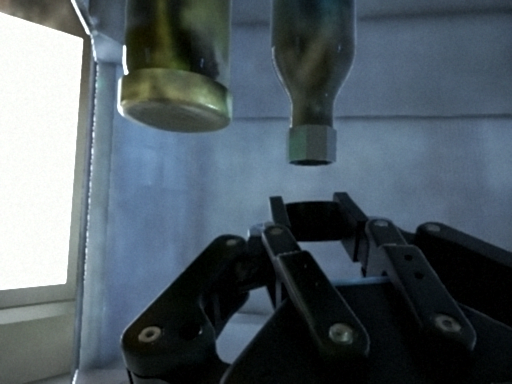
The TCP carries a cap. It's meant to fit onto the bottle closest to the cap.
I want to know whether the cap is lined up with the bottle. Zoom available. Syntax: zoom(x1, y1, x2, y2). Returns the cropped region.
zoom(270, 140, 390, 260)
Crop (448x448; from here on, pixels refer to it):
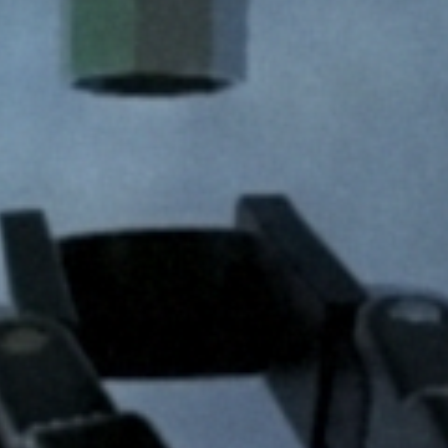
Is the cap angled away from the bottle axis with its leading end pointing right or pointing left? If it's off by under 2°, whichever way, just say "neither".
Left
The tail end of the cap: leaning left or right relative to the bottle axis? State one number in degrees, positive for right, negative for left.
4
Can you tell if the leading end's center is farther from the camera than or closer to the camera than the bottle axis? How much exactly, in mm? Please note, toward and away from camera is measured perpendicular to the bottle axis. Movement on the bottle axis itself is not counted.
Can't tell exactly from this view: somewhere between 4.0 mm closer and 11.0 mm farther. I'd look again from closer, or from another side.
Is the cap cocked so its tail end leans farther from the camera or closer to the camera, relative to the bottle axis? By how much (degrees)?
4° closer
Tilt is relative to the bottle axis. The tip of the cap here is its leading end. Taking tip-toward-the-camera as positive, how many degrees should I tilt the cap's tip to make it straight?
4 degrees
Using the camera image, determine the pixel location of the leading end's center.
(150, 237)
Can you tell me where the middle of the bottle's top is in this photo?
(150, 85)
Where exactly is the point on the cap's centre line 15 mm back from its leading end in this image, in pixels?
(156, 342)
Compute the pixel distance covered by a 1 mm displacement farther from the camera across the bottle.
1.1
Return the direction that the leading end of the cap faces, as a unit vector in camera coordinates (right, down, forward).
[-0.03, -0.99, 0.13]
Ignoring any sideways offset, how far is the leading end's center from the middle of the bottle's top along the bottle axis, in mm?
20.6 mm
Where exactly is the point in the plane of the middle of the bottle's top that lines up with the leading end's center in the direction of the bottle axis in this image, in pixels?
(152, 93)
